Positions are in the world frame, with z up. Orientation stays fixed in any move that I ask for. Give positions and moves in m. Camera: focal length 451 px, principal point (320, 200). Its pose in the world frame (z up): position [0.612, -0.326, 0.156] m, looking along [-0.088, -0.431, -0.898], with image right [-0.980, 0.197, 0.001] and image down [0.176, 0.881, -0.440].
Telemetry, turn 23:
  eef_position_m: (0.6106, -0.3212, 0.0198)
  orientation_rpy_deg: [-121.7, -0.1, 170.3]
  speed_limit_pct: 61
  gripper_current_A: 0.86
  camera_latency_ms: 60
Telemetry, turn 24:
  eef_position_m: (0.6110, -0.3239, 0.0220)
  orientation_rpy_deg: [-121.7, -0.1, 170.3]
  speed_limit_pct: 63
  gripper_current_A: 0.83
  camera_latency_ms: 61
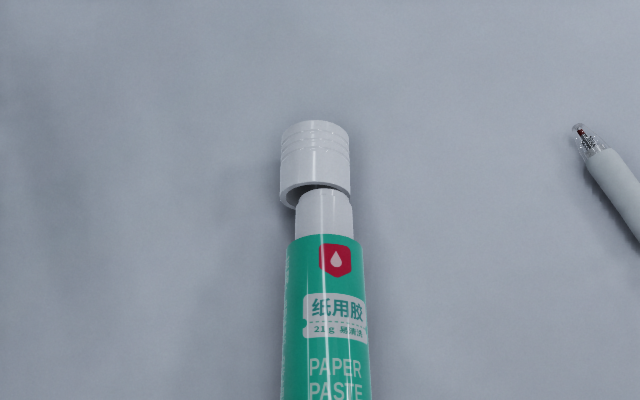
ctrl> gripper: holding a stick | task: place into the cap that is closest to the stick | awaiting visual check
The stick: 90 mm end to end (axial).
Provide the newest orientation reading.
[-121.7, -0.1, 170.3]

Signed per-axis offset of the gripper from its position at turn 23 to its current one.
(0.0004, -0.0027, 0.0022)
